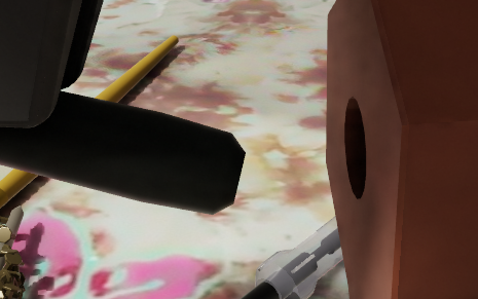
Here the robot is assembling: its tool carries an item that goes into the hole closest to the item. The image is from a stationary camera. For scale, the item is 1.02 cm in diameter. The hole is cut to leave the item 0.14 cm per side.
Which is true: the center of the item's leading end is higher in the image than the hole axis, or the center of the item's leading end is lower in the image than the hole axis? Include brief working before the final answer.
Leading end at (239, 178), hole at (354, 148)
Gap along the axis ≈ 15.3 mm
Pushed straight in, it lands at (371, 169)
Its miss has a component of 21.9 px down in the image
Scale that way ≈ 8.21 px/mm
Offset = 21.9 / 8.21 = 2.7 mm
=> lower
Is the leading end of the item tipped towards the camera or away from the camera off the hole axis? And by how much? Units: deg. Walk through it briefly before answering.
If it were straight, the item would be seen about 87° from end-on
It's seen about 90° from end-on
Its rear end leans 90 - 87 = 3° away from the camera, so its leading end points towards the camera
=> towards, 3°
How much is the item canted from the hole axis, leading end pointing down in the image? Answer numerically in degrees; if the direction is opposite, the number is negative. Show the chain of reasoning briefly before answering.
Leading end at (239, 178)
20 mm back along its center line: (62, 136)
If it were straight, that would be at (56, 191)
The difference has a component of 55.0 px up in the image
At about 9.11 px/mm, that's 55.0 / 9.11 = 6.0 mm
Its rear end leans asin(6.0 / 20) = 17° that way, so its leading end points down in the image
=> 17
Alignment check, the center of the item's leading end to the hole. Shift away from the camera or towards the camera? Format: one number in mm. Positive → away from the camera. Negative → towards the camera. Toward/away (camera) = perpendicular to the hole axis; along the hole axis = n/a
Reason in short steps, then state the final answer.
Leading end at (239, 178), hole at (354, 148)
Gap along the axis ≈ 15.3 mm
Pushed straight in, it lands at (371, 169)
Its miss has a component of 15.4 px towards the camera
Scale that way ≈ 1.73 px/mm
Offset = 15.4 / 1.73 = 8.9 mm
=> 8.9
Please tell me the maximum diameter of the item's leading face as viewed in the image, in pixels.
75 px
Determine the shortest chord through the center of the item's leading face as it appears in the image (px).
1 px
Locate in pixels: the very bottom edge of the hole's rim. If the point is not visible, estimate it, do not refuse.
(358, 199)
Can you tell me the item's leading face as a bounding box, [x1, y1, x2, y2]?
[231, 141, 248, 215]
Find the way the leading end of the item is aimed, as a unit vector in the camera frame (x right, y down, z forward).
[0.97, 0.23, 0.10]
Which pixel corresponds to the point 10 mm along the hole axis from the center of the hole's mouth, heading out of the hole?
(276, 153)
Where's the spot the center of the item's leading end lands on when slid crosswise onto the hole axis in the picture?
(234, 156)
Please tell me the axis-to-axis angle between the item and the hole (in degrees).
18°
